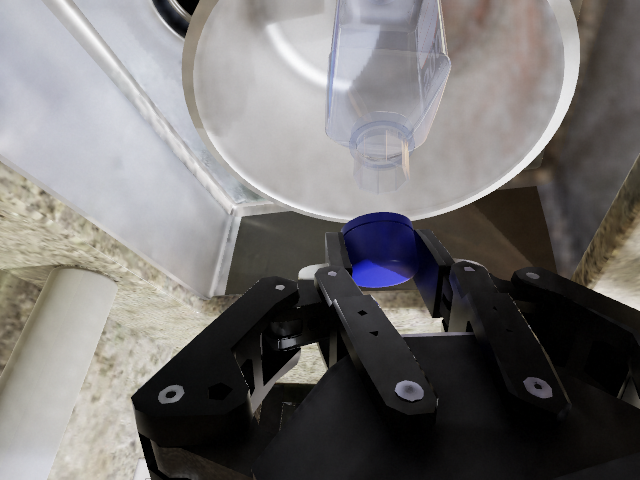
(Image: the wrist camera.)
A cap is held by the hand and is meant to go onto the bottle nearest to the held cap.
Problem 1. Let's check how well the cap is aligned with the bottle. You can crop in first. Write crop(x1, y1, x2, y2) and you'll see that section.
crop(290, 130, 480, 320)
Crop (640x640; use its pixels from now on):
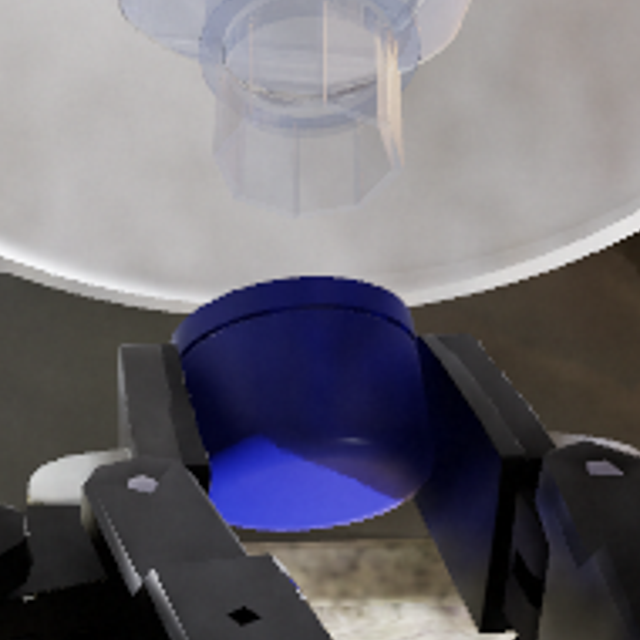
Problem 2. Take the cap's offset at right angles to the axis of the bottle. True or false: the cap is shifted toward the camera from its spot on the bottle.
False
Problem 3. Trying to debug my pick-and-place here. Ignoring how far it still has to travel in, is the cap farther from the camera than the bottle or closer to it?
Farther
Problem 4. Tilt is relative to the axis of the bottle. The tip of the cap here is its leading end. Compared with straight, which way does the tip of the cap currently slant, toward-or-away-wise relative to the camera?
Toward the camera
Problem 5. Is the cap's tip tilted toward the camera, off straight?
Yes.
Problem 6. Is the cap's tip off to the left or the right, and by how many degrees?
The left, 7°
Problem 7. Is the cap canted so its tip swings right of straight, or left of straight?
Left
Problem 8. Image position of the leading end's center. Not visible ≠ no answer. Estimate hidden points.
[290, 339]
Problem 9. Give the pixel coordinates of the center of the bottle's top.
[307, 164]
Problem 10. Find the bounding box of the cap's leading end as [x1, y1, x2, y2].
[170, 276, 411, 392]
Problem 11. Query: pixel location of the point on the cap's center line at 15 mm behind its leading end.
[304, 443]
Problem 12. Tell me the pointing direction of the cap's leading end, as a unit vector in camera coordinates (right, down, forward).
[-0.05, -0.89, 0.46]
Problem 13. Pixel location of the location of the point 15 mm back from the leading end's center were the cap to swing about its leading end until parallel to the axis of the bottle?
[289, 440]
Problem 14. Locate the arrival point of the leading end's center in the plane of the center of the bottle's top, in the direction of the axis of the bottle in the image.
[292, 183]
